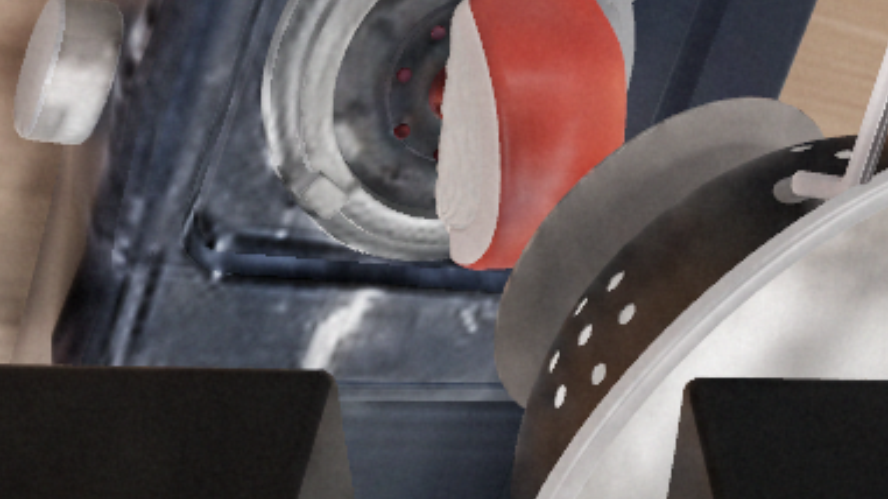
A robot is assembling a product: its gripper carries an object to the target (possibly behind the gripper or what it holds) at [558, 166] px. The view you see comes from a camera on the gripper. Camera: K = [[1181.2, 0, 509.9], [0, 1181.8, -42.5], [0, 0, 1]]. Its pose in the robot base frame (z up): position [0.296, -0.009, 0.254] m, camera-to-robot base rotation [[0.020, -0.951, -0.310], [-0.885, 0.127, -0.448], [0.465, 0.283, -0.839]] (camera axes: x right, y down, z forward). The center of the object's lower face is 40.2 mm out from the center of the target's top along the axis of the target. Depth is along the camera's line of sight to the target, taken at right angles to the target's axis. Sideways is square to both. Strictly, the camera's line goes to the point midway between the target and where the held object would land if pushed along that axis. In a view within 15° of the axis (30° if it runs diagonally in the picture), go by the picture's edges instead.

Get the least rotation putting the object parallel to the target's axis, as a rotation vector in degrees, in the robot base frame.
[-1, 12, 0]
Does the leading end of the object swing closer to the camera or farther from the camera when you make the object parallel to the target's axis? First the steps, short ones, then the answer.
Leading end at (670, 264)
20 mm back along its center line: (753, 361)
If it were straight, that would be at (755, 338)
The difference has a component of 15.0 px farther from the camera
At about 4.74 px/mm, that's 15.0 / 4.74 = 3.2 mm
Its rear end leans asin(3.2 / 20) = 9° that way, so its leading end points closer to the camera
Answer: Farther
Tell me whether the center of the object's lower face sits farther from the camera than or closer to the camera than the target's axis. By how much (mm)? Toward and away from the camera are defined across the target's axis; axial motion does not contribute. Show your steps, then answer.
Leading end at (670, 264), target at (558, 166)
Gap along the axis ≈ 40.2 mm
Pushed straight on, it lands at (539, 151)
Its miss has a component of 24.1 px closer to the camera
Scale that way ≈ 4.31 px/mm
Offset = 24.1 / 4.31 = 5.6 mm
Answer: Closer, 5.6 mm
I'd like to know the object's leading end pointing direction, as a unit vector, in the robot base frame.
[0.20, 0.02, -0.98]
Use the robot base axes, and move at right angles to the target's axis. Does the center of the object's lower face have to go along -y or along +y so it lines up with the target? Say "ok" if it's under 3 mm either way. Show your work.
Move down in the image ≈ -0.2 mm, along [-0.70, 0.72, 0.00]
Move farther from the camera ≈ 5.6 mm, along [-0.72, -0.70, 0.00]
y: -0.2 × 0.72 + 5.6 × -0.7 = -4.1 mm
Answer: -y
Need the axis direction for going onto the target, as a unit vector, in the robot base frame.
[0.00, 0.00, -1.00]
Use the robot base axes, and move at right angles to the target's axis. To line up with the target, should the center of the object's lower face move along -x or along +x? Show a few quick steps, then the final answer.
Move down in the image ≈ -0.2 mm, along [-0.70, 0.72, 0.00]
Move farther from the camera ≈ 5.6 mm, along [-0.72, -0.70, 0.00]
x: -0.2 × -0.7 + 5.6 × -0.72 = -3.9 mm
Answer: -x
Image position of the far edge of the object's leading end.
(750, 329)
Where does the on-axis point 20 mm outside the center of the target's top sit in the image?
(618, 218)
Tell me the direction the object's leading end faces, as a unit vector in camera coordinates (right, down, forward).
[-0.47, -0.47, 0.75]
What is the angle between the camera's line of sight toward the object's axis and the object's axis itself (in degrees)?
57°
